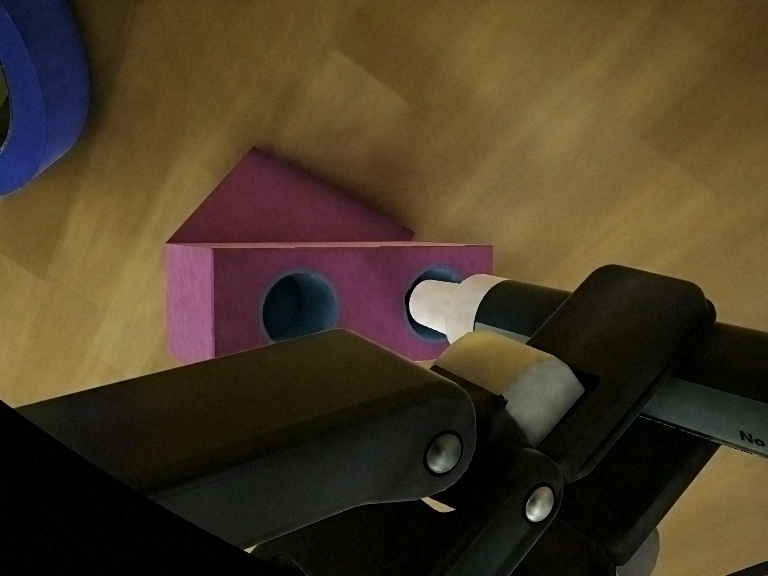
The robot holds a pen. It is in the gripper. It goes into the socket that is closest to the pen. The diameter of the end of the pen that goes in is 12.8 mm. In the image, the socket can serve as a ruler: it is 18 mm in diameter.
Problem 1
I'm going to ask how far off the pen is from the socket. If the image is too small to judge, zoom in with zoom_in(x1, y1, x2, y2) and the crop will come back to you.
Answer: zoom_in(250, 50, 610, 410)
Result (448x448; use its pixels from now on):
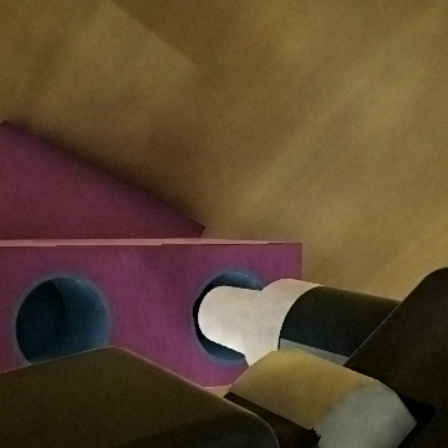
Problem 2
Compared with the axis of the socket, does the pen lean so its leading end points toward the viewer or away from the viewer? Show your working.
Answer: If it were straight, the pen would be seen about 32° from end-on
It's seen about 40° from end-on
Its back end leans 40 - 32 = 8° away from the viewer, so its leading end points toward the viewer
Answer: toward
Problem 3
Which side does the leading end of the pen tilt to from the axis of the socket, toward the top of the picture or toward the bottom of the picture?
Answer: up
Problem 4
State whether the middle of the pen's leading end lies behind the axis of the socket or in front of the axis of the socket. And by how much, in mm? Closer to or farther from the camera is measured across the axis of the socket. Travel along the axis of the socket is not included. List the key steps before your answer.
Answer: Leading end at x=199, y=308, socket at x=232, y=316
Gap along the axis ≈ 6.5 mm
Pushed straight in, it lands at x=182, y=305
Its miss has a component of 51.5 px toward the viewer
Scale that way ≈ 4.24 px/mm
Offset = 51.5 / 4.24 = 12.1 mm
Answer: 12.1 mm in front
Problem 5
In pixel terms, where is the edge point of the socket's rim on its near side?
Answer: x=195, y=310
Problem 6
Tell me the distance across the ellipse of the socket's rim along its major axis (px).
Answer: 89
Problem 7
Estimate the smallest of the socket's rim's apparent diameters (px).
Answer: 74
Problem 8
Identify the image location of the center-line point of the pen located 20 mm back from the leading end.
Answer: x=271, y=327
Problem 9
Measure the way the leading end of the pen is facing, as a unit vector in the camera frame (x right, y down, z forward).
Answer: [-0.60, -0.16, 0.79]
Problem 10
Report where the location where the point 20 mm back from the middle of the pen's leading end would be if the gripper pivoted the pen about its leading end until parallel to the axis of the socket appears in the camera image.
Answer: x=259, y=318
